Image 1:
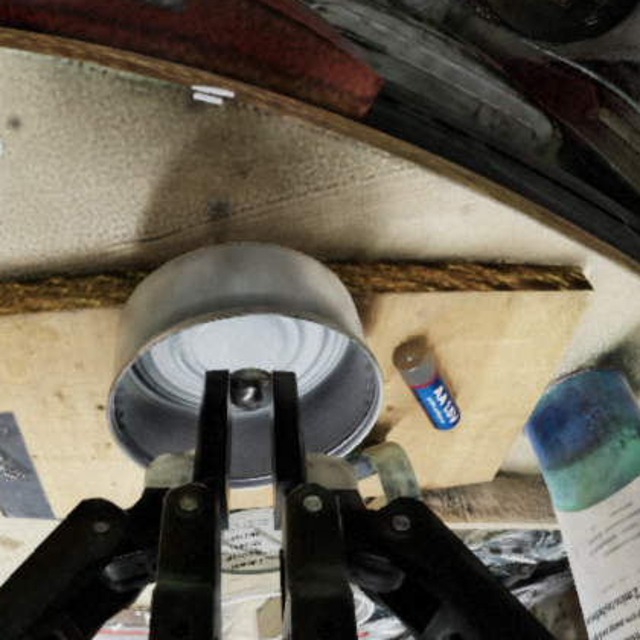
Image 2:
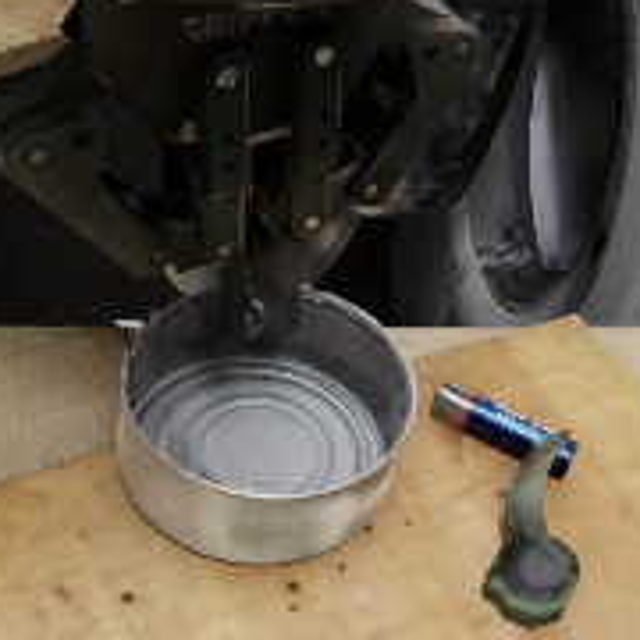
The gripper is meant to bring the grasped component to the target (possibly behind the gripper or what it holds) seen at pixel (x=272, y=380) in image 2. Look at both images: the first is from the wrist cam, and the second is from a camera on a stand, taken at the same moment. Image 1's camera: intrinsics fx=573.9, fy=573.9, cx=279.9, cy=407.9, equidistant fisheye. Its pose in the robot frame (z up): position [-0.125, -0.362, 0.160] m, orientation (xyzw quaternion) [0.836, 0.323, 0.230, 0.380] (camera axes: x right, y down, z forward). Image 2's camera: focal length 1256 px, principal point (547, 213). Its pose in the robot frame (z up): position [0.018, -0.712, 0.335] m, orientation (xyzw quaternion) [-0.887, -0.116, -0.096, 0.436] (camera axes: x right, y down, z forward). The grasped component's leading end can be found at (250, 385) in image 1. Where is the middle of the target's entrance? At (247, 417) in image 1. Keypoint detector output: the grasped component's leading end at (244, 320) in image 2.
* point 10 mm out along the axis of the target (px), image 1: (251, 443)
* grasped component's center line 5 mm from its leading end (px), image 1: (250, 399)
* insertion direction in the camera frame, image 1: [-0.14, -0.78, 0.61]
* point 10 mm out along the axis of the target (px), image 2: (277, 357)
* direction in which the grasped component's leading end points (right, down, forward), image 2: [-0.17, 0.74, 0.65]
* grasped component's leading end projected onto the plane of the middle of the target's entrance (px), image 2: (242, 331)
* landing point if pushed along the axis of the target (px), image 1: (248, 371)
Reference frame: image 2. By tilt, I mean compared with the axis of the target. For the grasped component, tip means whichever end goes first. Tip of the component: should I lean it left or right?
Left.
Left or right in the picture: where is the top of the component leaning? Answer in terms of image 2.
Left
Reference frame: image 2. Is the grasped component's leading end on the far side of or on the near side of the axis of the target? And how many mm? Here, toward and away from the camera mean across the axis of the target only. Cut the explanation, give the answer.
far side, 17.5 mm
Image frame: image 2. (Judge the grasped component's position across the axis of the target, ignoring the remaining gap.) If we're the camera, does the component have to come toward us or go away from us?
toward us
